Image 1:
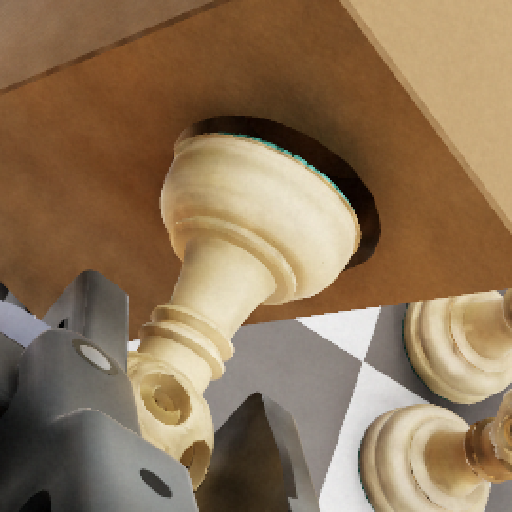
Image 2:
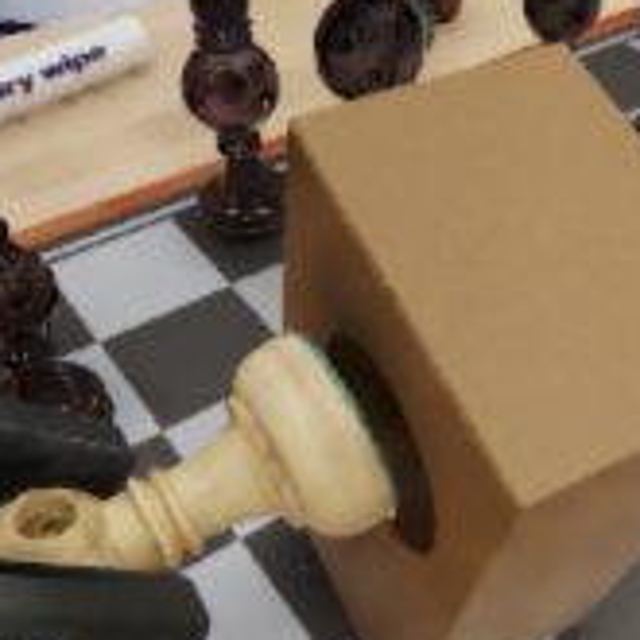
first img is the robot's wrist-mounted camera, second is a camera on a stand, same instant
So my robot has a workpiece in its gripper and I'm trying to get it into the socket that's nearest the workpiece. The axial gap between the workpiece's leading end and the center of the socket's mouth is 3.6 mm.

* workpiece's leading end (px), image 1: (268, 195)
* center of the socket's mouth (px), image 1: (272, 199)
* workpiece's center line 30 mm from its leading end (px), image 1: (173, 367)
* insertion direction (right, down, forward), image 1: [0.46, -0.74, 0.49]
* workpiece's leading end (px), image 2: (345, 420)
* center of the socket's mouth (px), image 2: (378, 444)
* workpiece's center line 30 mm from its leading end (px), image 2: (139, 537)
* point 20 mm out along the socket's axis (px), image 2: (242, 503)
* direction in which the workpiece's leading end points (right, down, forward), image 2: [0.83, -0.45, 0.34]
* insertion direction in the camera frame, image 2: [0.86, -0.33, 0.40]
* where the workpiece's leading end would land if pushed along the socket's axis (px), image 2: (369, 410)
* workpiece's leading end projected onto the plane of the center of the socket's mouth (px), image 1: (278, 177)
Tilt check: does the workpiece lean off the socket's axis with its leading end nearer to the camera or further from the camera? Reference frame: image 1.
nearer
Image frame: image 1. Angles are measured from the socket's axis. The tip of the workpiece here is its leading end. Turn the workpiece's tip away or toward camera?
away
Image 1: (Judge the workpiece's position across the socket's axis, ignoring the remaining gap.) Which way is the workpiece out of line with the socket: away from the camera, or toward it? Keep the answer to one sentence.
It is out of line toward the camera.
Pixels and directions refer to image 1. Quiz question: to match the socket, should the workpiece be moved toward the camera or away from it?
Away from it
